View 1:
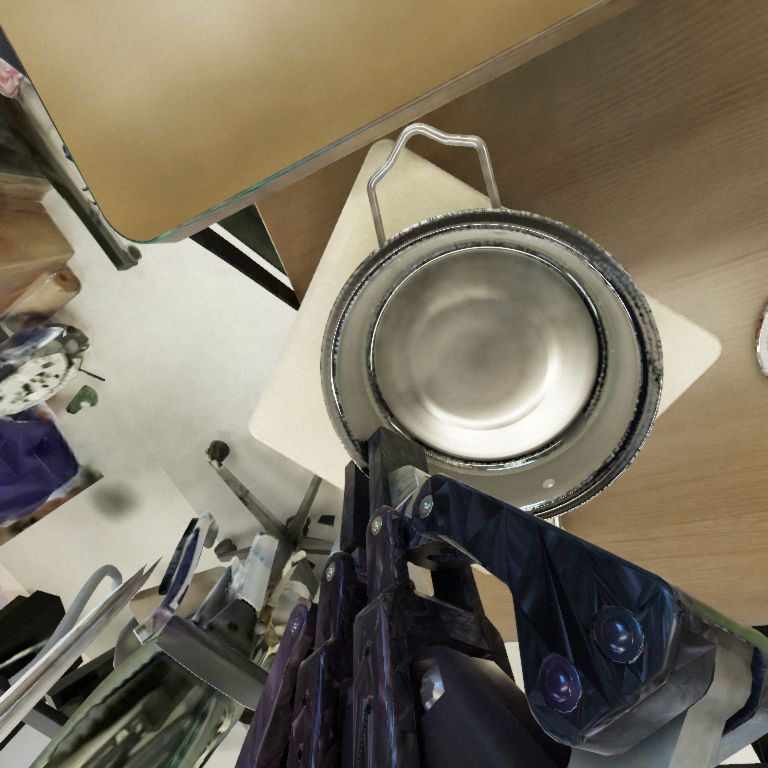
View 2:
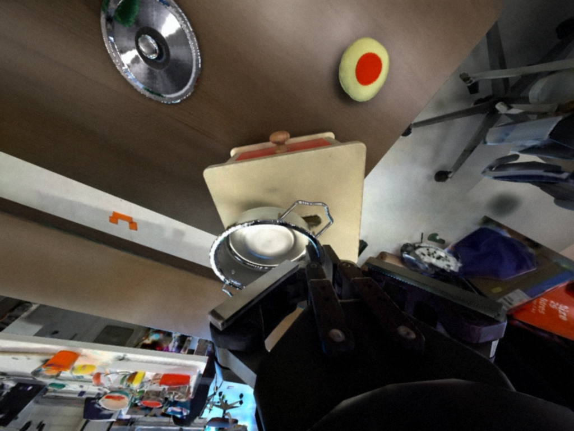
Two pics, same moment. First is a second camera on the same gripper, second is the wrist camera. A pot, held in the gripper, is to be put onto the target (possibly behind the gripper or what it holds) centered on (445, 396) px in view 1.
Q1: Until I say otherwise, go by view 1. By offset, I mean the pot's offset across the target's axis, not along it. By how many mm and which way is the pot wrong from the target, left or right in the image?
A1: 11.3 mm right

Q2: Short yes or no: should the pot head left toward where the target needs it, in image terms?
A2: Yes

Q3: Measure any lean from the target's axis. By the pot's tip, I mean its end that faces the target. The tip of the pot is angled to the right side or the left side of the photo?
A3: It is angled to the right side.

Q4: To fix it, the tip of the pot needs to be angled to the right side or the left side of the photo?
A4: It needs to be angled to the left side.

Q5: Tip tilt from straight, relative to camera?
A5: 3° away from the camera.

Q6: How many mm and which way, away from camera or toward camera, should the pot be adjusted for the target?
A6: 22.7 mm away from the camera.
